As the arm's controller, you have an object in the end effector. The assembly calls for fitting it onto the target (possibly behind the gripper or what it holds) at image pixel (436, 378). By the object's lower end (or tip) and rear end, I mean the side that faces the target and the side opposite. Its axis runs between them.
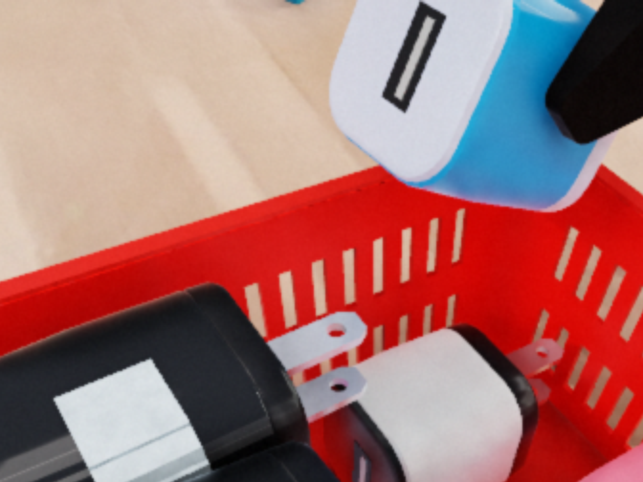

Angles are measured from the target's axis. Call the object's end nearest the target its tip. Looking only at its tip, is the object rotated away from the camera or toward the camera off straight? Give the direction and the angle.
Toward the camera, 22.7°
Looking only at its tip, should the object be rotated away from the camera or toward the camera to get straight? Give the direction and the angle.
Away from the camera, 22.7°
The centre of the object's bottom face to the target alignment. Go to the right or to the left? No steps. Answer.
Right
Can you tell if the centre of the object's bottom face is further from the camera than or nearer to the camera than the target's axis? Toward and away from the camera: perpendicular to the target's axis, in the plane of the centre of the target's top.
Further
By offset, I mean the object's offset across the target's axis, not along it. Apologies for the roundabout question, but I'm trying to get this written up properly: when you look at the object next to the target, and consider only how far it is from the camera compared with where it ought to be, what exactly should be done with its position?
Move it closer to the camera
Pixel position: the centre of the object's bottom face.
[440, 177]
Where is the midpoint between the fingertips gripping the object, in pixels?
[482, 89]
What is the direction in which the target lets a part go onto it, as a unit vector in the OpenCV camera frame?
[-0.11, 0.66, 0.74]
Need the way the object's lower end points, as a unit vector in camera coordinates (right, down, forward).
[-0.44, 0.81, 0.40]
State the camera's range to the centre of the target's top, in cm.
14.4 cm
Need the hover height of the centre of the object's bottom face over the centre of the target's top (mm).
36 mm
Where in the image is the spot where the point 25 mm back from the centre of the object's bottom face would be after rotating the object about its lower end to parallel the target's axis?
[461, 20]
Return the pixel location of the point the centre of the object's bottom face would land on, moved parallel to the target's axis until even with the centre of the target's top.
[420, 335]
